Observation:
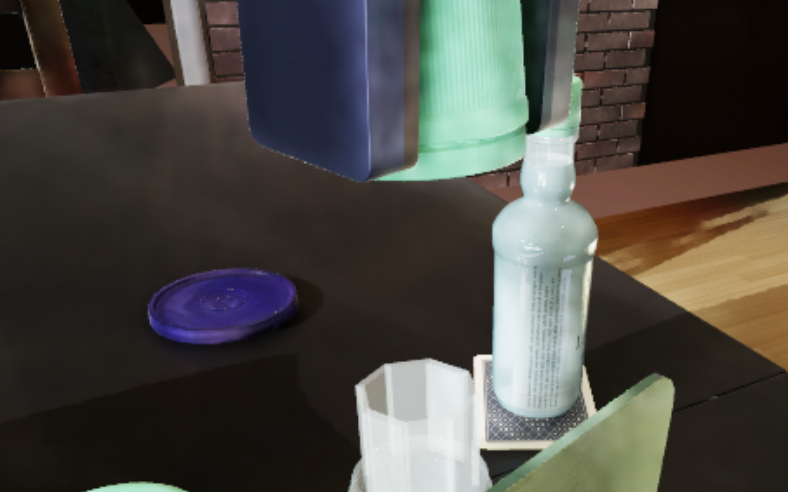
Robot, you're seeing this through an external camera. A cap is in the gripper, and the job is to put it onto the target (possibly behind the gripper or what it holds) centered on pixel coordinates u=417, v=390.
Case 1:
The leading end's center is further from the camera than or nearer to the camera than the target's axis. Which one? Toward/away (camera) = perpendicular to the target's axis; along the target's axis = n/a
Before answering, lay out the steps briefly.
Leading end at (433, 157), target at (417, 390)
Gap along the axis ≈ 40.0 mm
Pushed straight on, it lands at (439, 405)
Its miss has a component of 15.2 px nearer to the camera
Scale that way ≈ 3.46 px/mm
Offset = 15.2 / 3.46 = 4.4 mm
Answer: Nearer
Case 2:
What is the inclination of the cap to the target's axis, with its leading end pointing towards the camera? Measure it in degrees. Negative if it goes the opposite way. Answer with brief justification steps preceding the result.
If it were straight, the cap would be seen about 73° from end-on
It's seen about 78° from end-on
Its upper end leans 78 - 73 = 5° further from the camera, so its leading end points nearer to the camera
Answer: 5
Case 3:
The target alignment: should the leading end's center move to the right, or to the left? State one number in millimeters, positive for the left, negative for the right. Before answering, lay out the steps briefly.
Leading end at (433, 157), target at (417, 390)
Gap along the axis ≈ 40.0 mm
Pushed straight on, it lands at (439, 405)
Its miss has a component of 21.5 px to the right
Scale that way ≈ 6.23 px/mm
Offset = 21.5 / 6.23 = 3.5 mm
Answer: 3.5
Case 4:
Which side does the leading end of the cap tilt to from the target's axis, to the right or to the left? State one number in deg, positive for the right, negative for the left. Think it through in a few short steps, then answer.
Leading end at (433, 157)
10 mm back along its center line: (425, 79)
If it were straight, that would be at (432, 79)
The difference has a component of 6.1 px to the left
At about 7.88 px/mm, that's 6.1 / 7.88 = 0.8 mm
Its upper end leans asin(0.8 / 10) = 5° that way, so its leading end points to the right
Answer: 5
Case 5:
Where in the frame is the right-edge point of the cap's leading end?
(526, 149)
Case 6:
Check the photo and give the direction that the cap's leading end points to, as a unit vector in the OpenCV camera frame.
[0.06, 0.89, 0.44]
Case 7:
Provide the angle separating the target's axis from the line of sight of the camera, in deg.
57°
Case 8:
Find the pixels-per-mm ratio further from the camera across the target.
3.4
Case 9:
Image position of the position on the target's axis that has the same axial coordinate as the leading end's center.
(407, 148)
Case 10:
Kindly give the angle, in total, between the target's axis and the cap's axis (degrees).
6°
